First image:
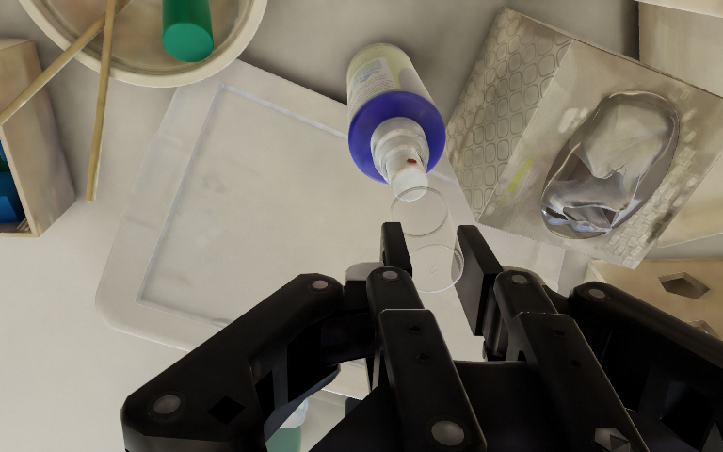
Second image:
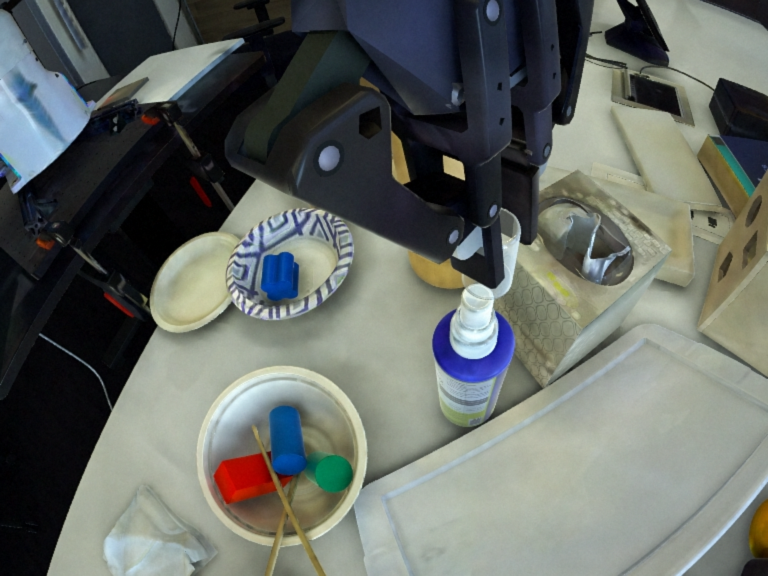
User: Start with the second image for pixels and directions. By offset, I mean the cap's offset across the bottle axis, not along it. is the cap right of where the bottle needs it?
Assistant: yes
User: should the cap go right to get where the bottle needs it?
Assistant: no
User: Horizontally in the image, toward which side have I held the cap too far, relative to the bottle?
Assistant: The right.
